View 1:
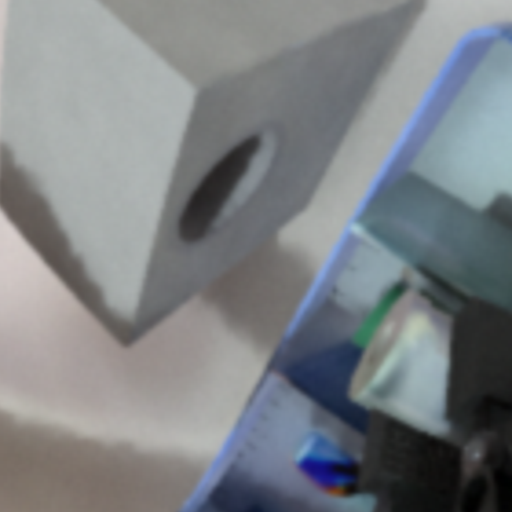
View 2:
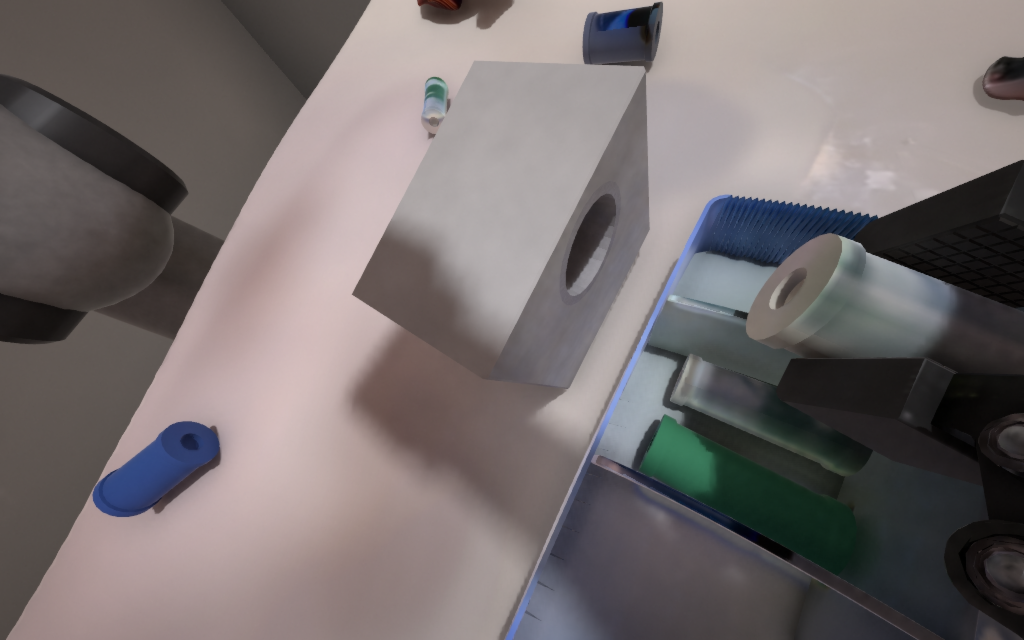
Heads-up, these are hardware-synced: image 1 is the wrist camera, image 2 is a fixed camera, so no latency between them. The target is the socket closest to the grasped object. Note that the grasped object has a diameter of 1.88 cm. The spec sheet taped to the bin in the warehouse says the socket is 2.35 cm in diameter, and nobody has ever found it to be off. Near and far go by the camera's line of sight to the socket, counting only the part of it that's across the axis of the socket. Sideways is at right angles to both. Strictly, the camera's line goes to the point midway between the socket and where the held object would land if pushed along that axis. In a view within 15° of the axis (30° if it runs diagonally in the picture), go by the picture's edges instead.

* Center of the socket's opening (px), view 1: [228, 188]
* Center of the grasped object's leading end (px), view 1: [380, 343]
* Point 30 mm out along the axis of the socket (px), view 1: [368, 306]
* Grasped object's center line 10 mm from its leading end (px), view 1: [437, 374]
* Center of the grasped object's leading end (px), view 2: [787, 288]
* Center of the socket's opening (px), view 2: [592, 247]
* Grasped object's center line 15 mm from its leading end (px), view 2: [890, 332]
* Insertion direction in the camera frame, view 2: [-0.79, -0.40, 0.46]
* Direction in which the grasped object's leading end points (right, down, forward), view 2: [-0.85, -0.47, 0.23]
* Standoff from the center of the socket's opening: 35.2 mm
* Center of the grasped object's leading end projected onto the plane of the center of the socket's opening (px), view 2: [590, 230]
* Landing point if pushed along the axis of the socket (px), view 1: [207, 197]
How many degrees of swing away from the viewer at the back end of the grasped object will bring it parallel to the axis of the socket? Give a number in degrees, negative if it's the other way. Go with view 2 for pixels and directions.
-13
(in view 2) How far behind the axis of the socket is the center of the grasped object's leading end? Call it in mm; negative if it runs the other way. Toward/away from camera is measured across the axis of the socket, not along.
-4.9
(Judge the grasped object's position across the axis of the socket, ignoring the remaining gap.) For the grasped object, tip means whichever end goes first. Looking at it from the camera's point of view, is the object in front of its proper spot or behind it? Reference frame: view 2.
front
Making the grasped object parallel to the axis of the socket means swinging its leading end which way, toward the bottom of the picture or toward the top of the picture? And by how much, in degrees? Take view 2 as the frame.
7° down
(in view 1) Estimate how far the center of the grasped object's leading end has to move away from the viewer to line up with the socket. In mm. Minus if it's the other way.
4.9
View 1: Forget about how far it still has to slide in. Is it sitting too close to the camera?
Yes
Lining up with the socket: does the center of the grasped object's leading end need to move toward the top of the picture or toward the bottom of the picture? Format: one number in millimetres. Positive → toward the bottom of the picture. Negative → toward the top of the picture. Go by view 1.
-3.4
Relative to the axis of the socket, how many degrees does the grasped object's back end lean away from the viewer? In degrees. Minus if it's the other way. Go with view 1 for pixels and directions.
11
